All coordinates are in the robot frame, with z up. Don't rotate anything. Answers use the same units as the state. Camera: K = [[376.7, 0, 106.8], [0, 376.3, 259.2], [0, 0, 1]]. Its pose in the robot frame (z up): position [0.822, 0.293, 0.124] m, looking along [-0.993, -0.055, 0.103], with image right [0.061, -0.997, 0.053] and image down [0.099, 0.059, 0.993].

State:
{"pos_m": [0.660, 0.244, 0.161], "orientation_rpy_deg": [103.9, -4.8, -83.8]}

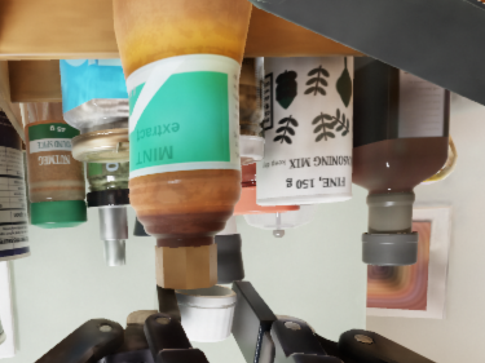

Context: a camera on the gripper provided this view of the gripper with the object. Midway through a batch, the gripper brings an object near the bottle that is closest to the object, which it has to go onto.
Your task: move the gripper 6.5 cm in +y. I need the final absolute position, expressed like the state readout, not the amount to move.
[0.660, 0.309, 0.161]
